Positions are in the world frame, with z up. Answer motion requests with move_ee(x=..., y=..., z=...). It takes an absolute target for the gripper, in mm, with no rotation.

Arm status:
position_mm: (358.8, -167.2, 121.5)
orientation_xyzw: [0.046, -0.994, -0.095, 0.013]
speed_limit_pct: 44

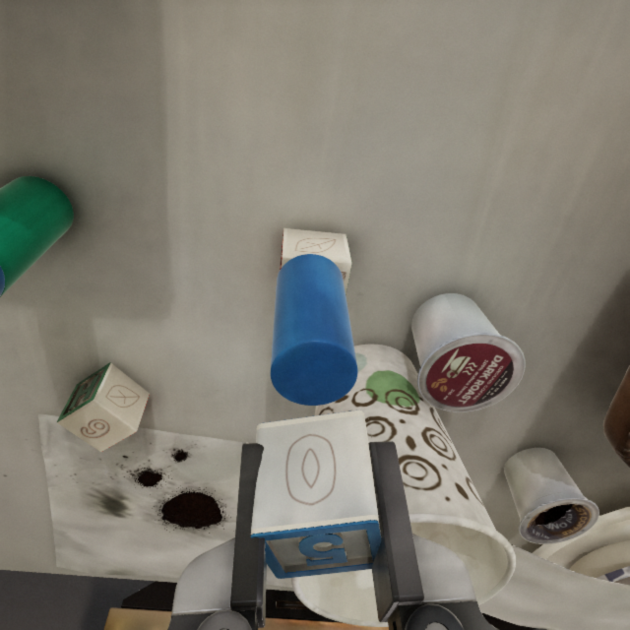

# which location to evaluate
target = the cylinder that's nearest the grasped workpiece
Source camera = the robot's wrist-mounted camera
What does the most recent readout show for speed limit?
44%
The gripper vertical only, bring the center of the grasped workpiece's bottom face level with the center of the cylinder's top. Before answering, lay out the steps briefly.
Now at (358.8, -167.2, 121.5)
Move by (0.0, 0.0, -26.4)
x: 358.8 + 0.0 = 358.8
y: -167.2 + 0.0 = -167.2
z: 121.5 - 26.4 = 95.1
Answer: move_ee(x=358.8, y=-167.2, z=95.1)
